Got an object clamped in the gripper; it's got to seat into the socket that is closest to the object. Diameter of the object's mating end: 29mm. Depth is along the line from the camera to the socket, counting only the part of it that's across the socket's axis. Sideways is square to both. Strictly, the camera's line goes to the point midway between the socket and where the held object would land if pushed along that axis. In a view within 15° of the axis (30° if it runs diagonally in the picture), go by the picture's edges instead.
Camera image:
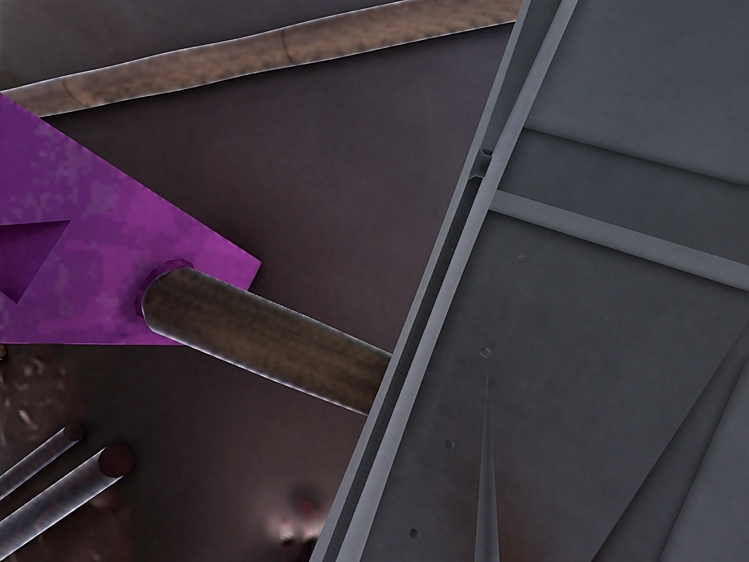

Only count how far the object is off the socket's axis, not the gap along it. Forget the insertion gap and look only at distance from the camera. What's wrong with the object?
Too close to the camera.
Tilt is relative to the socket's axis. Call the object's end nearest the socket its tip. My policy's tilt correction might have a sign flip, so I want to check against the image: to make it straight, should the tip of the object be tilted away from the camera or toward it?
The tip should be tilted away from the camera.
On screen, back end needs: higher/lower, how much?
Lower, 2°
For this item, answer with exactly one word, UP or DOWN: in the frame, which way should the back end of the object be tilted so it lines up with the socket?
DOWN
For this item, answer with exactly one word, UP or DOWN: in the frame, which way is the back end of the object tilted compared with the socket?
UP
